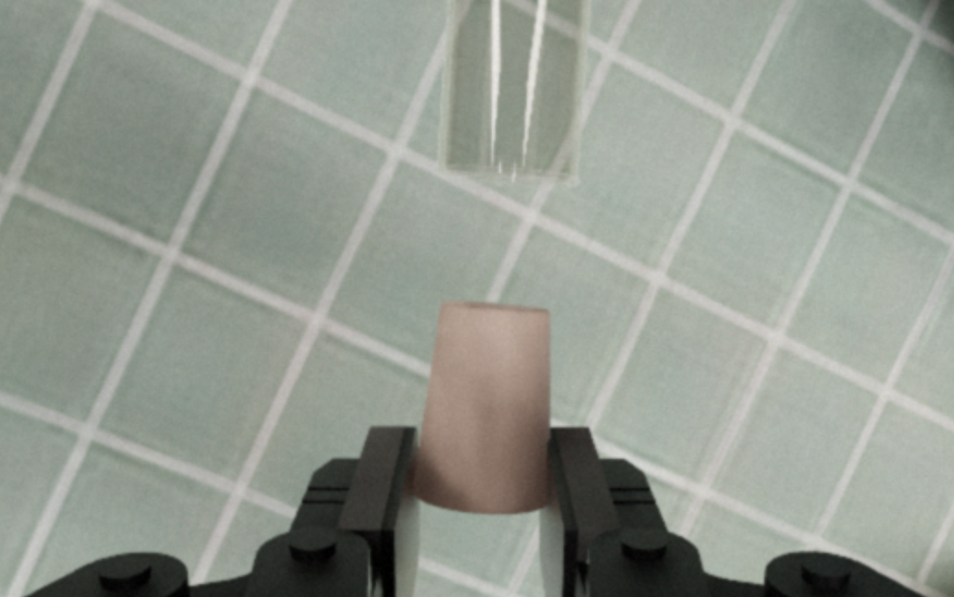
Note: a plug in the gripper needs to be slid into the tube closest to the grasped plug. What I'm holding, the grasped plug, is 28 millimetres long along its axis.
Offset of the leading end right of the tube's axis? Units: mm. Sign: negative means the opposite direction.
-0.3

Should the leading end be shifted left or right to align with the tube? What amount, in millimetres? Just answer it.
Right, 0.3 mm

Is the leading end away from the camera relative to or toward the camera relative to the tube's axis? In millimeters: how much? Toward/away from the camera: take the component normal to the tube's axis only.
Unclear from this view: somewhere between 10.0 mm toward and 10.0 mm away. A closer look or another angle would help.
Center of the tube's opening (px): [506, 181]
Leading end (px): [495, 305]
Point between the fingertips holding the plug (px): [479, 506]
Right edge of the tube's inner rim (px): [569, 186]
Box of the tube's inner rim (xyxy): [444, 175, 569, 187]
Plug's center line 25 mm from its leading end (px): [482, 480]
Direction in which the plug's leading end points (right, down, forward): [0.08, -0.99, -0.09]

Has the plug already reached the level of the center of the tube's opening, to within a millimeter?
No
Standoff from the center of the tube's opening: 17.0 mm
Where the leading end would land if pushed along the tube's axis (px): [504, 183]
